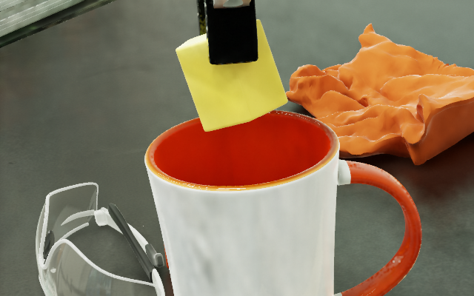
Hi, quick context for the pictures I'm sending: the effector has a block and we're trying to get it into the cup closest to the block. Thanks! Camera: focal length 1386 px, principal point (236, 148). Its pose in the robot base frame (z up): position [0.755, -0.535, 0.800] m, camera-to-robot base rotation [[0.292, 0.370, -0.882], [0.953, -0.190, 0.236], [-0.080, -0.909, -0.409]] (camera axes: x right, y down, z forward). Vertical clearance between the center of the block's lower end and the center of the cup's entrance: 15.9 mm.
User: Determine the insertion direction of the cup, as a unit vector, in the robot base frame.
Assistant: [0.00, 0.00, -1.00]

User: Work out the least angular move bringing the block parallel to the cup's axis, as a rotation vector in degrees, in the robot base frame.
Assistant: [-10, 17, 0]

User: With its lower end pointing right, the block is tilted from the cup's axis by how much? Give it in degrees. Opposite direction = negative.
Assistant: 14

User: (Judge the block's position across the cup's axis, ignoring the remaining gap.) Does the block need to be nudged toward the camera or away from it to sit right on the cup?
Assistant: Away from it

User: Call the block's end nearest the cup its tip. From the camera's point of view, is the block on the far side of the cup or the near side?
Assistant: The near side

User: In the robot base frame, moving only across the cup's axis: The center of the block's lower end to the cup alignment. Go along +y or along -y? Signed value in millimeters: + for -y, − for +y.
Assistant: 2

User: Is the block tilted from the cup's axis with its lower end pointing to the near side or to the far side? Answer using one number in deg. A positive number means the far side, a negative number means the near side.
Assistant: -14

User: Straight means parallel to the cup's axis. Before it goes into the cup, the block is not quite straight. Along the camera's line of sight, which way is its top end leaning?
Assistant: Away from the camera

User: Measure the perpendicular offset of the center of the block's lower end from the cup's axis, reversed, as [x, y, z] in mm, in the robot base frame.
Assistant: [-2.9, -2.3, 0.0]
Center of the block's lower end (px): (245, 115)
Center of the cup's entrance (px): (241, 146)
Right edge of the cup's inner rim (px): (330, 138)
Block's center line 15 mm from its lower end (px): (234, 84)
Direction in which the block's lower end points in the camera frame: [0.33, 0.93, 0.17]
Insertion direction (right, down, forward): [0.08, 0.91, 0.41]
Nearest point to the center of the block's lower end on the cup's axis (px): (238, 114)
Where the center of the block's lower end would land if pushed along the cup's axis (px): (248, 147)
